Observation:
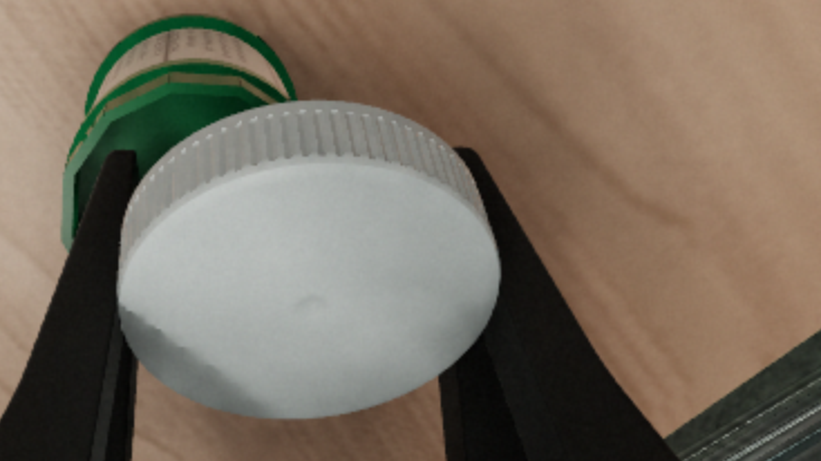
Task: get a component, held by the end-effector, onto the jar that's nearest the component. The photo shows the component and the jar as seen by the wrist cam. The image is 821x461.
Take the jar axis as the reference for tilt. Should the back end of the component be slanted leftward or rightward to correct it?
It should be slanted rightward.
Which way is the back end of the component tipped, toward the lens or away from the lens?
Away from the lens
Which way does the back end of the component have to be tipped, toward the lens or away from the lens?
Toward the lens
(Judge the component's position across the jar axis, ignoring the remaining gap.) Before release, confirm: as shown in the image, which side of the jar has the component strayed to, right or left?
Right
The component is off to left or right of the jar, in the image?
Right
